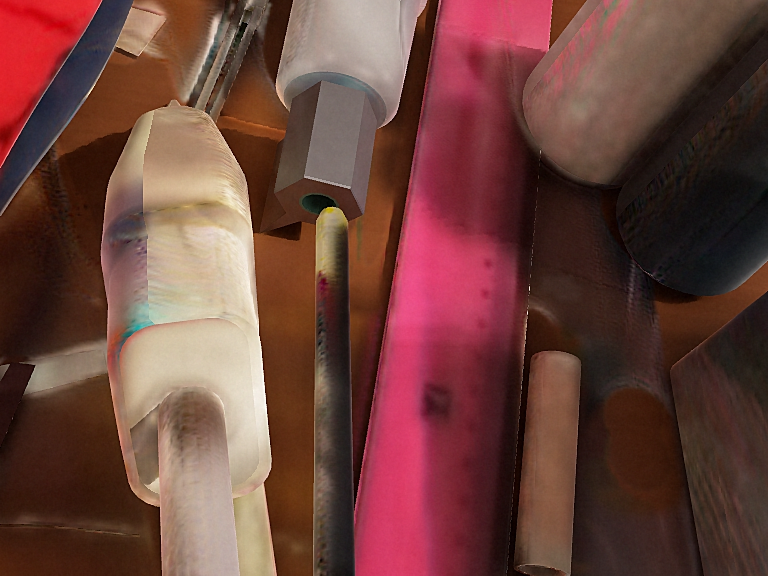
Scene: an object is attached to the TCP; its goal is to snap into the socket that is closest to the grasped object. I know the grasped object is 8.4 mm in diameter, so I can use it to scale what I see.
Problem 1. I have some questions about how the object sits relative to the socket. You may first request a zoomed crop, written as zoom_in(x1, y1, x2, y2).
zoom_in(250, 110, 460, 320)
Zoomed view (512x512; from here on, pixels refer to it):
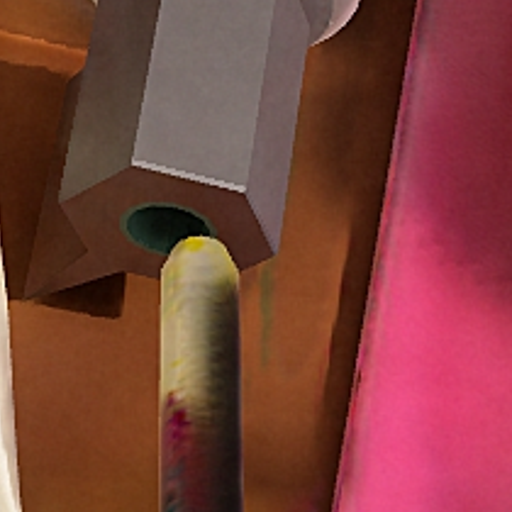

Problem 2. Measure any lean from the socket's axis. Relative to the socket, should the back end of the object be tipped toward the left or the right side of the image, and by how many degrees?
Toward the left side, 7.0 degrees

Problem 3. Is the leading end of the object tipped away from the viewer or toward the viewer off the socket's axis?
away

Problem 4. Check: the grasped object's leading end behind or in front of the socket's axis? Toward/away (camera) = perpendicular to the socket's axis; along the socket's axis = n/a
in front

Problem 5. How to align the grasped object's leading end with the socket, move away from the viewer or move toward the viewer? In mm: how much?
away, 8.6 mm

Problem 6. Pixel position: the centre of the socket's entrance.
(168, 230)

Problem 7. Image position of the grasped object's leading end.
(199, 254)

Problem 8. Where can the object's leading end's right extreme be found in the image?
(232, 257)

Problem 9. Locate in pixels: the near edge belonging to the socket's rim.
(171, 206)

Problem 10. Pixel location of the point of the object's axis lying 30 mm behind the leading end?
(201, 483)

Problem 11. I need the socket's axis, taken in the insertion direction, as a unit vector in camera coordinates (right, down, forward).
[0.11, -0.88, 0.47]

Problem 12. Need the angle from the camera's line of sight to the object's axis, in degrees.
48.6°

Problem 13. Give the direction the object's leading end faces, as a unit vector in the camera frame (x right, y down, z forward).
[-0.04, -0.80, 0.60]

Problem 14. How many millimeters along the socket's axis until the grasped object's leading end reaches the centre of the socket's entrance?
8.0 mm

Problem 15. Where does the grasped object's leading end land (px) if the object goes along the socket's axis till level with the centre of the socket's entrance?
(209, 193)

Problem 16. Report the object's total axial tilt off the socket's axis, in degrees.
11.9°
